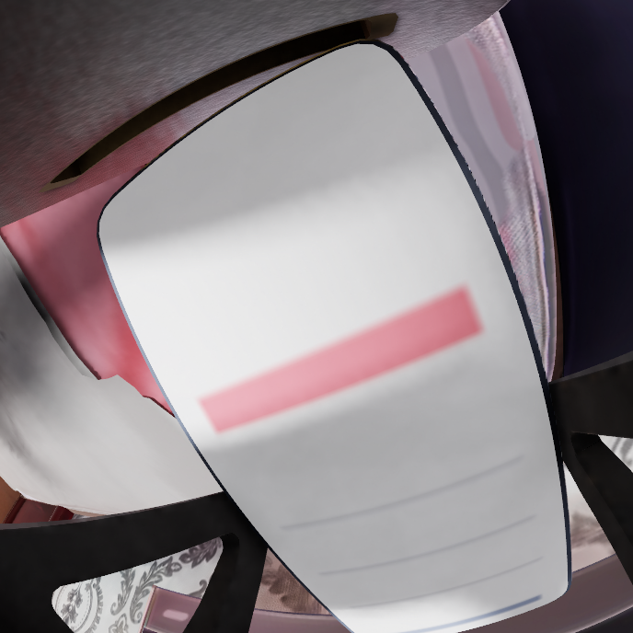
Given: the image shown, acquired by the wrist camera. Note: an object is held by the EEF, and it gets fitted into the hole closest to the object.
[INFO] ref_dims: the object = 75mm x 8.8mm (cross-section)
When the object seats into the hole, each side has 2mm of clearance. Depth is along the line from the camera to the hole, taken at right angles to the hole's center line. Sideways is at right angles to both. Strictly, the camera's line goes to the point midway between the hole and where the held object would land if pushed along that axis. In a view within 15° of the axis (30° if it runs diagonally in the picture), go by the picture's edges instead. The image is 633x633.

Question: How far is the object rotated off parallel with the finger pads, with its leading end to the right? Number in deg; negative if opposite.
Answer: 0
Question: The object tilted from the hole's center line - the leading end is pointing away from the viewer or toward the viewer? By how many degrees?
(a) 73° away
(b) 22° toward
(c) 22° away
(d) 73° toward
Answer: c
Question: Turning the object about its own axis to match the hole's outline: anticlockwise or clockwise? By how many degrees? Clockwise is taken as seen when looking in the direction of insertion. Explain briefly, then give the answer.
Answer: Across its leading end, its midline runs from (107, 208) to (367, 41)
Matched to the hole, that would run from (109, 208) to (366, 39)
So it's rolled about 1° clockwise
Final answer: Anticlockwise, 1°
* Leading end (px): (215, 121)
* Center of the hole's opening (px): (180, 100)
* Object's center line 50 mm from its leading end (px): (319, 346)
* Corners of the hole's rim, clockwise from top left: (46, 185), (372, 17), (369, 38), (80, 175)
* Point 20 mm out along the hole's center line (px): (210, 185)
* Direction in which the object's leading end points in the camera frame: [-0.43, -0.90, -0.11]
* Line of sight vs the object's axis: 57°
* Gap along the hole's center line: 7.5 mm
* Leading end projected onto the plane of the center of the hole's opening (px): (204, 90)
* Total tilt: 22°
